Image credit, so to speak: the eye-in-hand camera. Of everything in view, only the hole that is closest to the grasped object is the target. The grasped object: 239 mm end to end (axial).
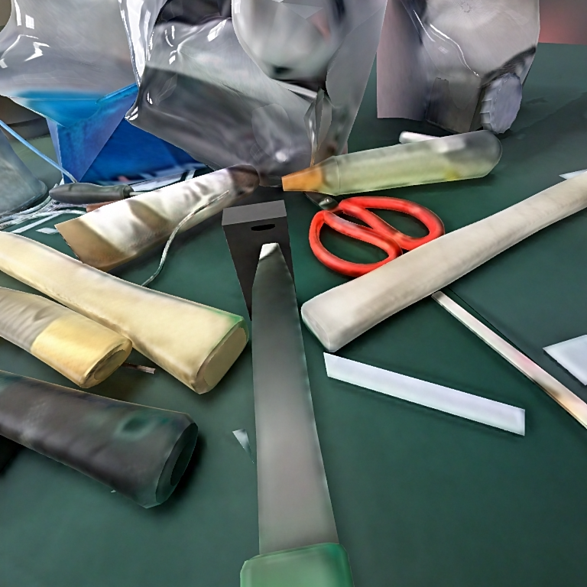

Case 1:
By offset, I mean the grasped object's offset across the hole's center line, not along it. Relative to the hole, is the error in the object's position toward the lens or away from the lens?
Away from the lens
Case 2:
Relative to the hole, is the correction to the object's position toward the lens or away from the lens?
Toward the lens
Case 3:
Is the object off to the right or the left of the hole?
It's off to the right.
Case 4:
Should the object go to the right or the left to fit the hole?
It should go to the left.
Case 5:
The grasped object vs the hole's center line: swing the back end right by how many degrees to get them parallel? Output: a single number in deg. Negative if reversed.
-1
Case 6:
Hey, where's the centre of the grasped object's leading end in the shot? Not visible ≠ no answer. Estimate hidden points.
x=270, y=244
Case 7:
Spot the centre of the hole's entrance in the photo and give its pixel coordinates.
x=263, y=227
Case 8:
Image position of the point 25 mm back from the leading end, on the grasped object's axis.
x=274, y=275
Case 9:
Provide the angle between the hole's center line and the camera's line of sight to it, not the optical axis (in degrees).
31
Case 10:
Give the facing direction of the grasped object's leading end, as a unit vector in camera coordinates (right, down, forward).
[-0.13, -0.68, 0.72]
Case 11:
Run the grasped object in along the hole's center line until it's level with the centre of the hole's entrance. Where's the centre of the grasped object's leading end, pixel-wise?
x=270, y=242
